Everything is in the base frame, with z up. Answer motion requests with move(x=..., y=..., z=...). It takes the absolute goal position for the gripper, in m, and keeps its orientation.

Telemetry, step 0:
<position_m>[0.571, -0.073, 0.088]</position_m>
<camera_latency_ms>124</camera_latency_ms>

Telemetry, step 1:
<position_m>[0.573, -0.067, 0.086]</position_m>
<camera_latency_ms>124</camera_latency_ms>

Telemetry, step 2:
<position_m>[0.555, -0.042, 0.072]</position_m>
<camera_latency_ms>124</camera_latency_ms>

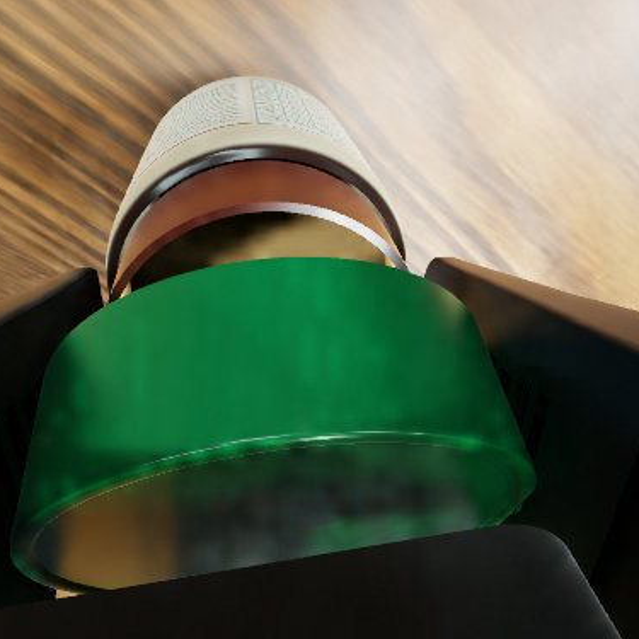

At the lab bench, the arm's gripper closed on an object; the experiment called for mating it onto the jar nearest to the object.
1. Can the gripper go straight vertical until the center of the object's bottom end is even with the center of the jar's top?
move(x=0.555, y=-0.042, z=0.059)
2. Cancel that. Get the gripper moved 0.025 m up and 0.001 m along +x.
move(x=0.556, y=-0.042, z=0.097)
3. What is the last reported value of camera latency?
124 ms
